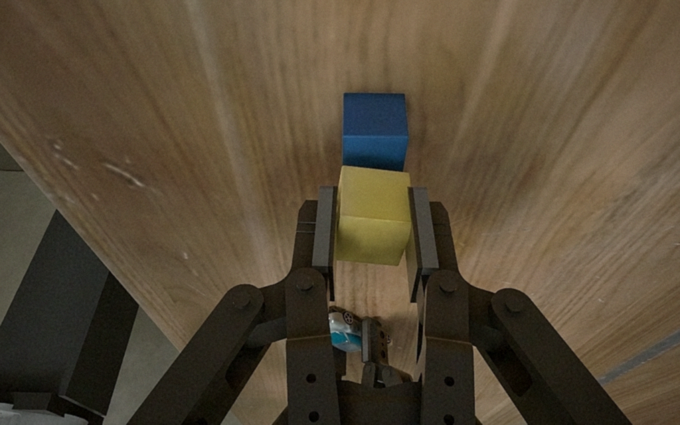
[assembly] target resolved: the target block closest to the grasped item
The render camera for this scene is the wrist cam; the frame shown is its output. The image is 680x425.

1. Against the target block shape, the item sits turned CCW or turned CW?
CW

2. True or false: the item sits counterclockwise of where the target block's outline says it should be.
False.

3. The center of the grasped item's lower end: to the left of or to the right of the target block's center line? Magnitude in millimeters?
2 mm left

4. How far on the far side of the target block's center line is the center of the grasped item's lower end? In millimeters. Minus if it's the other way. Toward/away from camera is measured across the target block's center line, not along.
7

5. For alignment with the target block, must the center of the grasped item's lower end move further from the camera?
No

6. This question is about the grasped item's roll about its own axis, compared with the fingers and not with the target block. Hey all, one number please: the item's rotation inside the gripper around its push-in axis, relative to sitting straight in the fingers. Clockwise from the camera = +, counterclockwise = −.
8°

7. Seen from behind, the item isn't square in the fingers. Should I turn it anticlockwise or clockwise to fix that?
anticlockwise

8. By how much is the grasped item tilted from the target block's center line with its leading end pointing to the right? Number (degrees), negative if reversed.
0

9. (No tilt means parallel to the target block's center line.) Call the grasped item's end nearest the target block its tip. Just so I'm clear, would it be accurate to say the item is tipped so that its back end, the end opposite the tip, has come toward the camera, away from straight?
Yes

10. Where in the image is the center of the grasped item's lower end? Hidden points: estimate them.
[370, 191]

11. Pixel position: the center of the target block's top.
[373, 159]

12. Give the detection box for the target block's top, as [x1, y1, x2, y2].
[341, 135, 409, 179]

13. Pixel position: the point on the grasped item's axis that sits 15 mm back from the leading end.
[370, 220]

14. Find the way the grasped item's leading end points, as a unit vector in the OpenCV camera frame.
[0.03, -0.75, 0.66]

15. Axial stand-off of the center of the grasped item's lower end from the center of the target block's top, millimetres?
11 mm

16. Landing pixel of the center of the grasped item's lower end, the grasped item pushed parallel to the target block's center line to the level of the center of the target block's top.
[369, 170]
